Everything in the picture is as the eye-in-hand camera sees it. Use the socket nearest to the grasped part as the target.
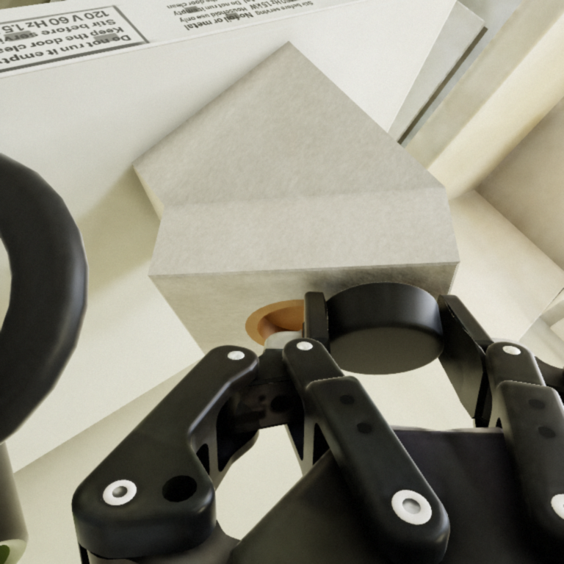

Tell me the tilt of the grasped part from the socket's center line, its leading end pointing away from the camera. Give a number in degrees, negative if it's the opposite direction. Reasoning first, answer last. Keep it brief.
If it were straight, the grasped part would be seen about 61° from end-on
It's seen about 60° from end-on
Its back end leans 61 - 60 = 1° nearer to the camera, so its leading end points further from the camera
So: 1
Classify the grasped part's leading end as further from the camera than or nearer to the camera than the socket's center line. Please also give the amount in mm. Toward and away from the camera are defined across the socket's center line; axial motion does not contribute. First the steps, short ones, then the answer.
Leading end at (377, 311), socket at (307, 330)
Gap along the axis ≈ 5.0 mm
Pushed straight in, it lands at (376, 299)
Its miss has a component of 29.6 px nearer to the camera
Scale that way ≈ 1.16 px/mm
Offset = 29.6 / 1.16 = 25.5 mm
So: nearer, 25.5 mm
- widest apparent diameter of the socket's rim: 101 px
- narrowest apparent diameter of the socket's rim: 45 px
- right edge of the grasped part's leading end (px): (437, 309)
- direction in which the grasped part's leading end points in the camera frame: [0.04, -0.83, 0.55]
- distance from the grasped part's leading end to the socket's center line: 38.0 mm
